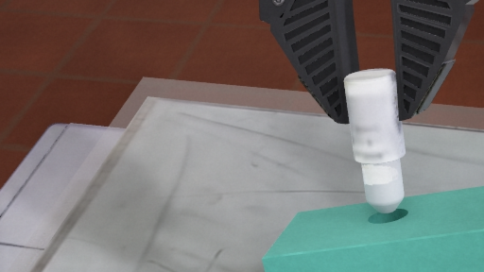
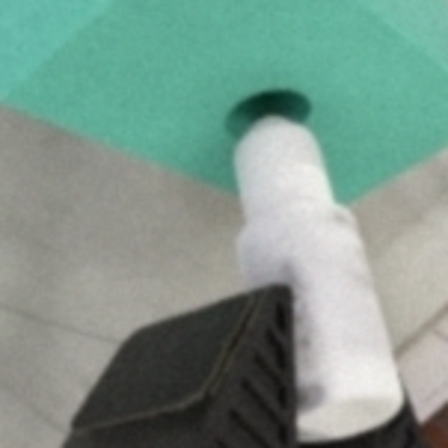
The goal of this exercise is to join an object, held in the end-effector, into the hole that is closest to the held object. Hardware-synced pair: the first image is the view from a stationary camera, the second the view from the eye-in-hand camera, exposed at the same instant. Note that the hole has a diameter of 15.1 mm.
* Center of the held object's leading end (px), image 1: (386, 210)
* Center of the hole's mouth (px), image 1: (387, 216)
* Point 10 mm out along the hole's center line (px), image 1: (382, 190)
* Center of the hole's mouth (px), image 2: (268, 117)
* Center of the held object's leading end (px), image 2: (269, 127)
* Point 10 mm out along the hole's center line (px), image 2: (282, 166)
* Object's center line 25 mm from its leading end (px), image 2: (300, 254)
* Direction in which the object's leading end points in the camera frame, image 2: [-0.17, -0.81, 0.55]
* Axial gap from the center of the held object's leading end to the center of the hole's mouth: 1.9 mm
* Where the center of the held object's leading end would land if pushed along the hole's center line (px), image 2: (266, 118)
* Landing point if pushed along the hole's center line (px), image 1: (388, 215)

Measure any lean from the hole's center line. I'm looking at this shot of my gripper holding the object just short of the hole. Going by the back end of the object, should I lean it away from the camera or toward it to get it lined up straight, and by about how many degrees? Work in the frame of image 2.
Away from the camera, 6°

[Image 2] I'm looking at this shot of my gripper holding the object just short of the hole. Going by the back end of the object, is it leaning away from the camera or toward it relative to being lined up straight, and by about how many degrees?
Toward the camera, 6°

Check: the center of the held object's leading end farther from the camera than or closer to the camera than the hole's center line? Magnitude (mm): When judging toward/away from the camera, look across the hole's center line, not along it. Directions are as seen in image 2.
0.2 mm farther

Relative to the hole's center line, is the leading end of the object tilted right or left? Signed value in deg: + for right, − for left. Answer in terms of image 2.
2
